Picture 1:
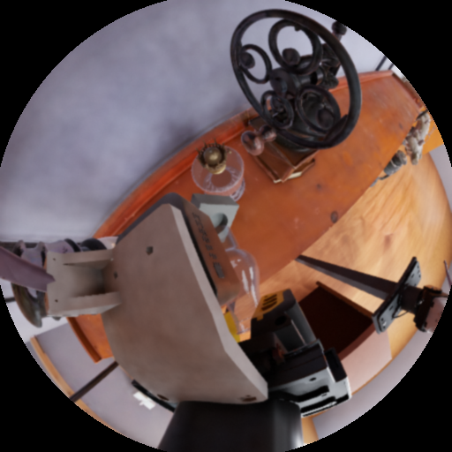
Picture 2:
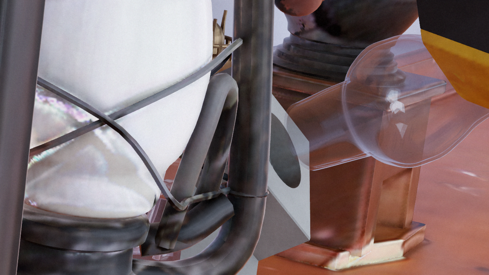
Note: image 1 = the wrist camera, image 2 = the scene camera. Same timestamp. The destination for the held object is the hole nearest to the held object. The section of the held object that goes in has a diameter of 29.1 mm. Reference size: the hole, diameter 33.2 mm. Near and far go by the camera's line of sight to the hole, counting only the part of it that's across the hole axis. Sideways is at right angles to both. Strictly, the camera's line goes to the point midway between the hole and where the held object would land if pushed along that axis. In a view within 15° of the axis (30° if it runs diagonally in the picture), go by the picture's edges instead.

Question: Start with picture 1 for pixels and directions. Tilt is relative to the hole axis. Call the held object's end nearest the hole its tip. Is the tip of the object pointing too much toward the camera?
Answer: Yes
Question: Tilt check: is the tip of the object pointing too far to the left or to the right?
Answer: right
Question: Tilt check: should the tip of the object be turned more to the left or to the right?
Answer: left
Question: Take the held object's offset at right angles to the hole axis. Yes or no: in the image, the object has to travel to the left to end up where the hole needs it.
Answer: No
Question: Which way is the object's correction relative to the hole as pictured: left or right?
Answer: Right
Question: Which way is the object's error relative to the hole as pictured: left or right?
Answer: Left
